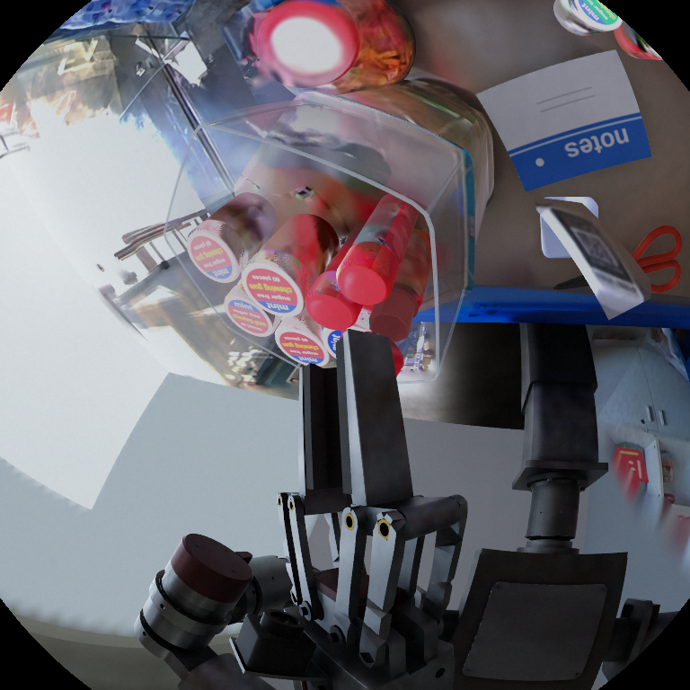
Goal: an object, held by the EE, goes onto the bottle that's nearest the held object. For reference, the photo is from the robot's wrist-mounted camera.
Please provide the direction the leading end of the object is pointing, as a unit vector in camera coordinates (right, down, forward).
[0.50, -0.61, 0.61]

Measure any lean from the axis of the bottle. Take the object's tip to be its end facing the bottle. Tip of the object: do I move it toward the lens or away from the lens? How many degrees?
Toward the lens, 7°

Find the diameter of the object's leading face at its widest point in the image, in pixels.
56

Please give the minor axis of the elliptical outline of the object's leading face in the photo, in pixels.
36

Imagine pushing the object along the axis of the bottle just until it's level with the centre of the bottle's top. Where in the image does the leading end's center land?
(386,329)

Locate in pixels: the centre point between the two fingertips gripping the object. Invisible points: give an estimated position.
(339,357)

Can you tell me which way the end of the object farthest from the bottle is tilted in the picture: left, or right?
Left

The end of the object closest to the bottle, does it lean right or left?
It leans right.

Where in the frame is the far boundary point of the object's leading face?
(371,369)

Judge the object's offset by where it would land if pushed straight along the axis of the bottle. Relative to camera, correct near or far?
Near

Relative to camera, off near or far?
Far

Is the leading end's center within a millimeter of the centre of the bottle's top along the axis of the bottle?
no

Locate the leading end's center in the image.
(377,353)

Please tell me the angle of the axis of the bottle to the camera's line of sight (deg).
50

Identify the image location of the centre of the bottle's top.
(388,327)

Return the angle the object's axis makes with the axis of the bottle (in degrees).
13
